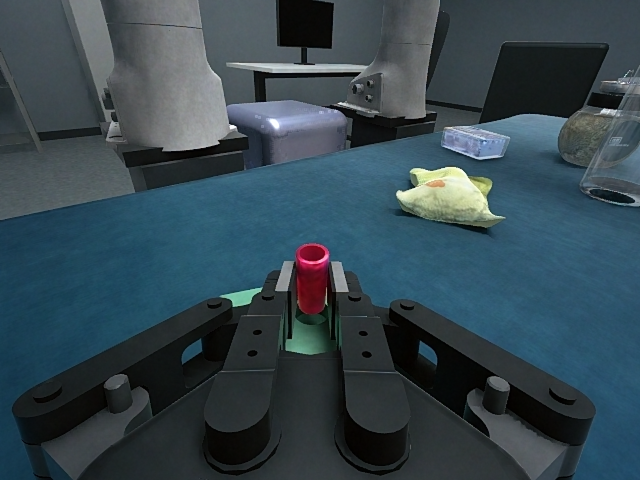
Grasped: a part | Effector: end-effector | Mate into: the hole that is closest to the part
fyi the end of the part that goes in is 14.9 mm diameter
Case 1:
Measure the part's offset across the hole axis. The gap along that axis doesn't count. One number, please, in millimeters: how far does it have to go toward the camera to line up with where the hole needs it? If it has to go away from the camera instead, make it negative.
+2.8 mm
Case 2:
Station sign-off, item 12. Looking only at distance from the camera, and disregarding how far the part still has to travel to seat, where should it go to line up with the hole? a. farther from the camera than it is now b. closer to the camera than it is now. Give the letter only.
b
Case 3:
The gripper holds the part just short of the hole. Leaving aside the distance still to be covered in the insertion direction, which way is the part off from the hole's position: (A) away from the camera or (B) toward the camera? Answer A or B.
A
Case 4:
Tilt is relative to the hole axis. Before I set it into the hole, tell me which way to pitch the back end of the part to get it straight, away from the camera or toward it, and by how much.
Away from the camera by 4°
